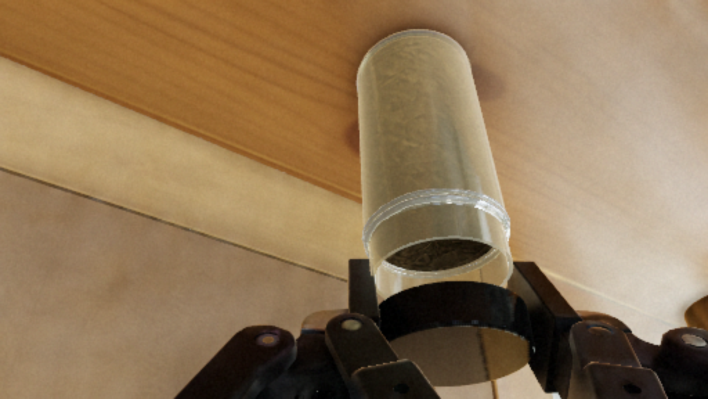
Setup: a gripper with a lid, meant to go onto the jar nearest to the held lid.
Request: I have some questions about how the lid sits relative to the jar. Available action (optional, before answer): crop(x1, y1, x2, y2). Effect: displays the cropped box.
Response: crop(300, 129, 570, 399)
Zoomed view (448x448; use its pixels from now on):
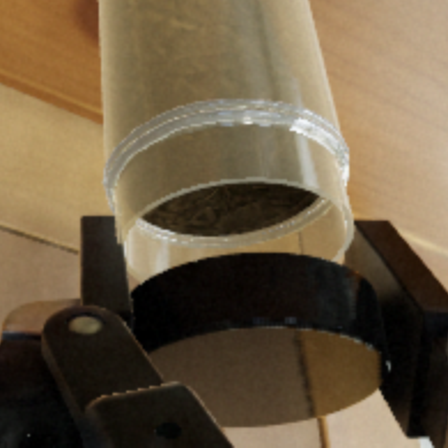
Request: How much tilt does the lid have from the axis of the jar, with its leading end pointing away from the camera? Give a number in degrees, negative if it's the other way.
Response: 0
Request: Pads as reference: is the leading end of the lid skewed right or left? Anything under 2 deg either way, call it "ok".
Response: ok
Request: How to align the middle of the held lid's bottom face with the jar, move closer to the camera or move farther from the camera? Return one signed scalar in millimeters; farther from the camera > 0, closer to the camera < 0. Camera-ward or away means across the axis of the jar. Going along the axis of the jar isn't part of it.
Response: -11
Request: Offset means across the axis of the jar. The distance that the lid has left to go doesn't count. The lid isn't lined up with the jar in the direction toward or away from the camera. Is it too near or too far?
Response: Too far
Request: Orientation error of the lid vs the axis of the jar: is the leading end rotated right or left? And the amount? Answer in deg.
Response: Right, 1 deg
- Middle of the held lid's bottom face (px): (245, 314)
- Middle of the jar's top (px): (234, 244)
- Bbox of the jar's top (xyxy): [117, 177, 354, 298]
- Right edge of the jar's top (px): (355, 229)
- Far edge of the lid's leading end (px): (252, 365)
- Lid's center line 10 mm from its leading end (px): (251, 369)
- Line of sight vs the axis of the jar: 60 deg
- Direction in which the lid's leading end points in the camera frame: [0.00, -0.79, 0.62]
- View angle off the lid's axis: 65 deg
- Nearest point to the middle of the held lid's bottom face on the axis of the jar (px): (240, 285)
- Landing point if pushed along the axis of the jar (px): (239, 274)
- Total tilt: 1 deg
